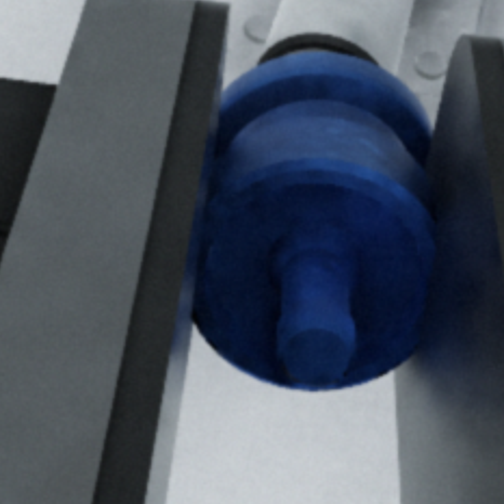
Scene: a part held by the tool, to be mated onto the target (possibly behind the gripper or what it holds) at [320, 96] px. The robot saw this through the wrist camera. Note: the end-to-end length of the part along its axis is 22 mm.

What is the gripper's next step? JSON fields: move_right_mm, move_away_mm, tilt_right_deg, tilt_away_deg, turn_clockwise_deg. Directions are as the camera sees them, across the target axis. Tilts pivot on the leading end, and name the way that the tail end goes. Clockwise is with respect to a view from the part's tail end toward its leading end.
{"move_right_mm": -0.8, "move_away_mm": -2.3, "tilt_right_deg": -7, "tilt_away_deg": 15, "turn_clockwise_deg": 0}
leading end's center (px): [315, 159]
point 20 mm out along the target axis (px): [252, 320]
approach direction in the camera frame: [0.18, -0.60, 0.78]
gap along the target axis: 3.1 mm
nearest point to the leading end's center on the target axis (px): [311, 125]
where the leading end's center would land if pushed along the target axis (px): [323, 129]
